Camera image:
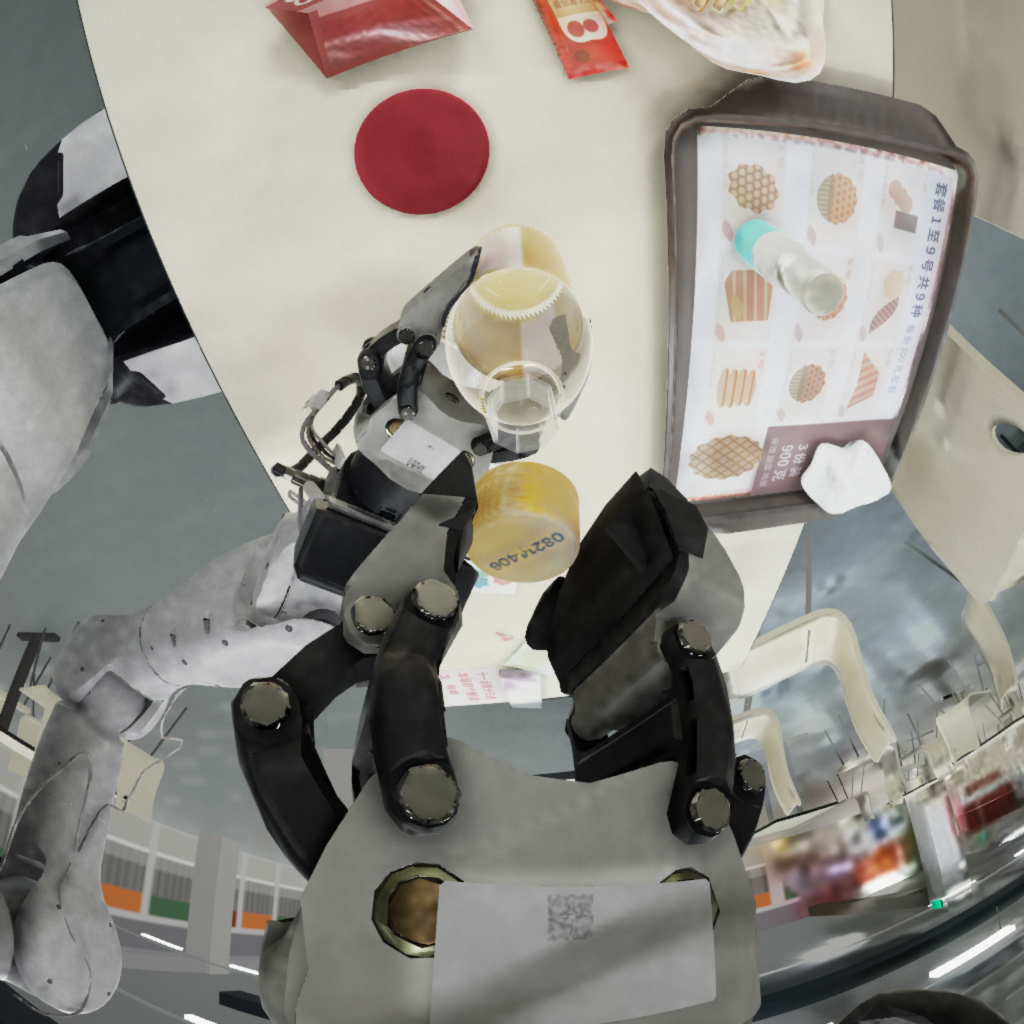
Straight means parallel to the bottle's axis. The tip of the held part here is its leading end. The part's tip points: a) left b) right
b
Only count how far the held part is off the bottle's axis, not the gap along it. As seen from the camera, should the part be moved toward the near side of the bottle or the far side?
far
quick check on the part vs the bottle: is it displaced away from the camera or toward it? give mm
toward the camera, 2.7 mm
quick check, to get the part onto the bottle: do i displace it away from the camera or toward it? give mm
away from the camera, 2.7 mm
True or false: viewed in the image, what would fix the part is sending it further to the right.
True
